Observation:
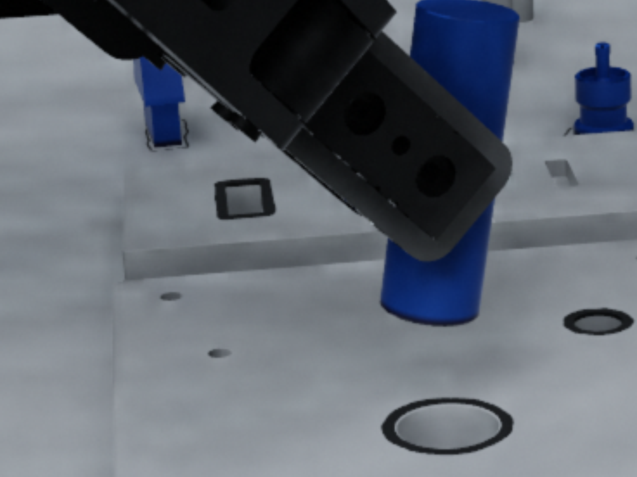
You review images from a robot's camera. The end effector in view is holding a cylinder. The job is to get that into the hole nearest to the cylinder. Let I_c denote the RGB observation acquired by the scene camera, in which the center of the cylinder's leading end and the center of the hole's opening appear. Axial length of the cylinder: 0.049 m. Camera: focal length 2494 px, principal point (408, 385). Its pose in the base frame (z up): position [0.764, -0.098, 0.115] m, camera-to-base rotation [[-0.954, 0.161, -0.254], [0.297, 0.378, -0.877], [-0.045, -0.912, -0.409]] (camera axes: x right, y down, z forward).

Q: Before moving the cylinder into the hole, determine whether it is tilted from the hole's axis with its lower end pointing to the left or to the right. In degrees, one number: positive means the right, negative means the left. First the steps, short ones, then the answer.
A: Lower end at (429, 310)
30 mm back along its center line: (452, 129)
If it were straight, that would be at (421, 131)
The difference has a component of 31.7 px to the right
At about 6.45 px/mm, that's 31.7 / 6.45 = 4.9 mm
Its upper end leans asin(4.9 / 30) = 9° that way, so its lower end points to the left
Answer: -9
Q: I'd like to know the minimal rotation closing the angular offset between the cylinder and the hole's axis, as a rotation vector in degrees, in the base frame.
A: [-1, 10, 0]
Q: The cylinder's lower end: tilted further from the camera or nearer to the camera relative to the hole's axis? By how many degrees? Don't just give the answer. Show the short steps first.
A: If it were straight, the cylinder would be seen about 68° from end-on
It's seen about 71° from end-on
Its upper end leans 71 - 68 = 3° further from the camera, so its lower end points nearer to the camera
Answer: Nearer, 3°
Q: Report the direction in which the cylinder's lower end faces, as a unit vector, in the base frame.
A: [0.17, 0.01, -0.98]
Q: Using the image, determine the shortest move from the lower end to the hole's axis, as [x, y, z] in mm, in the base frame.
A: [-2.3, 0.0, 0.0]
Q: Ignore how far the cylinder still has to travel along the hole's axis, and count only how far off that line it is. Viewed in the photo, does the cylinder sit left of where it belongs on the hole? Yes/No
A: Yes
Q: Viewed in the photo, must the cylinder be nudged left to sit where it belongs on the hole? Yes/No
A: No
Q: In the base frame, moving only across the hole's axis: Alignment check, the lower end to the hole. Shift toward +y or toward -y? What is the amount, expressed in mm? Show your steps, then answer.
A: Move to the right ≈ 2.2 mm, along [-0.96, 0.29, 0.00]
Move further from the camera ≈ 0.6 mm, along [-0.29, -0.96, 0.00]
y: 2.2 × 0.29 + 0.6 × -0.96 = 0.1 mm
Answer: +y, 0.1 mm
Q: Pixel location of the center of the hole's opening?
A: (447, 425)
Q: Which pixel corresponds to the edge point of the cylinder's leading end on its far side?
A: (428, 294)
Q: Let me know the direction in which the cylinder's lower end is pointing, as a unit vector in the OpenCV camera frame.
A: [-0.12, 0.93, 0.35]
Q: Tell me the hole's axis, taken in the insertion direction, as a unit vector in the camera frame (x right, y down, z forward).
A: [0.05, 0.91, 0.41]
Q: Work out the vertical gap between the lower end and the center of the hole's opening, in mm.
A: 20.8 mm
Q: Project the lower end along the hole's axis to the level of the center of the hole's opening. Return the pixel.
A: (434, 427)
